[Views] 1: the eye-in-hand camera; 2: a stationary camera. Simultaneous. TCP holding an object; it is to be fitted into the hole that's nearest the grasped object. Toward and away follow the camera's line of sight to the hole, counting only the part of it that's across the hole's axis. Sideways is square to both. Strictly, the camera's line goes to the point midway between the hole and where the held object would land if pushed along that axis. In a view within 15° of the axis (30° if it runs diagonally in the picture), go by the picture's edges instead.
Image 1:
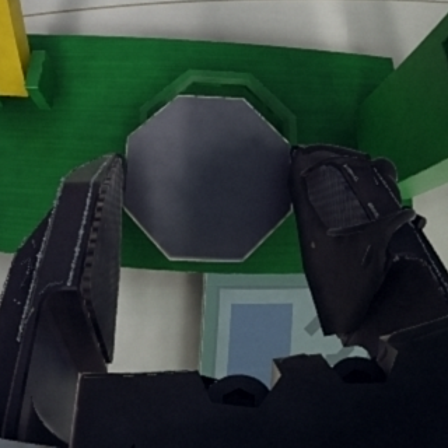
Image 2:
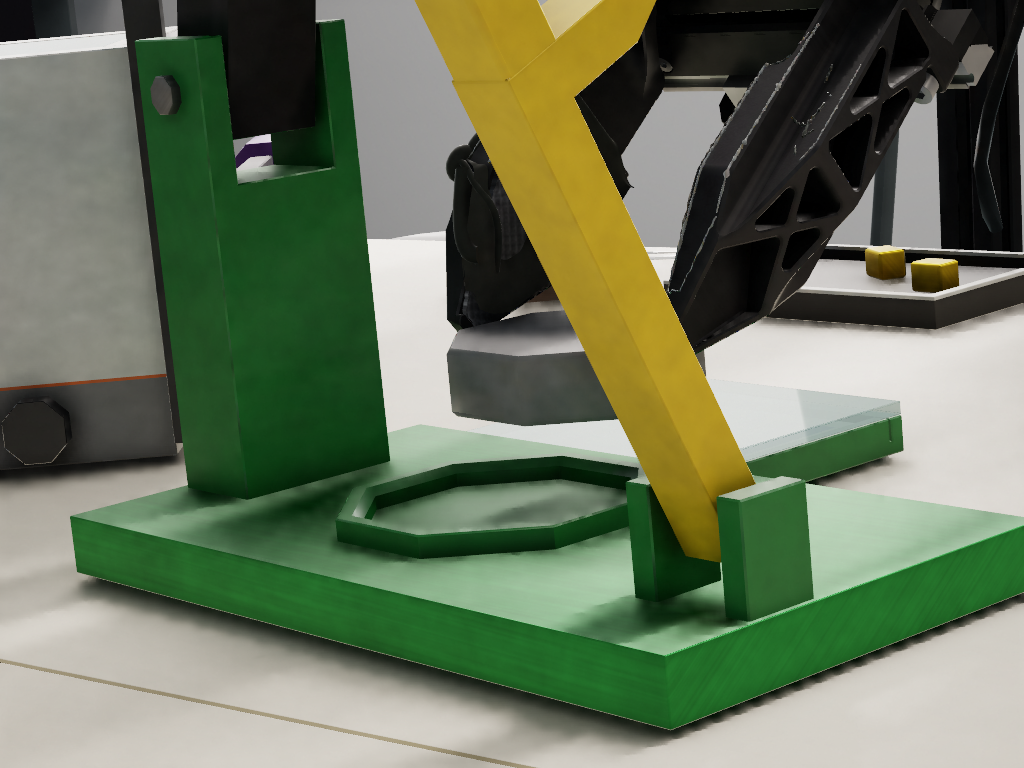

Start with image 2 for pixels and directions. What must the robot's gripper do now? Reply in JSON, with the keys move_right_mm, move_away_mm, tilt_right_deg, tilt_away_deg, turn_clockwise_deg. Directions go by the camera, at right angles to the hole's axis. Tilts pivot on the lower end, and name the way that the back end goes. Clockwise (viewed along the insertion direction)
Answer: {"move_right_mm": -15.9, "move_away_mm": -7.2, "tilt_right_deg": 0, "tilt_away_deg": 0, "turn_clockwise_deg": 0}
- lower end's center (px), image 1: (205, 183)
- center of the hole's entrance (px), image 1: (218, 143)
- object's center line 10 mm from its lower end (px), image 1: (209, 175)
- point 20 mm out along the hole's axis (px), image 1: (226, 121)
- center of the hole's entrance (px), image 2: (498, 491)
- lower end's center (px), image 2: (581, 396)
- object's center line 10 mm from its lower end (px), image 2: (576, 340)
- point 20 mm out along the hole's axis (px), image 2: (487, 378)
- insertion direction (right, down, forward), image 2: [0.09, 0.98, 0.19]
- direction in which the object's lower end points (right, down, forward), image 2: [0.09, 0.98, 0.19]
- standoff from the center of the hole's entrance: 13.9 mm
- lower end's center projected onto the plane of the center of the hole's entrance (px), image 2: (588, 473)
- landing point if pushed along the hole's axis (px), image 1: (201, 192)
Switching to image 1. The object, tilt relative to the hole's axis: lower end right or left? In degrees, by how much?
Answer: 0 degrees
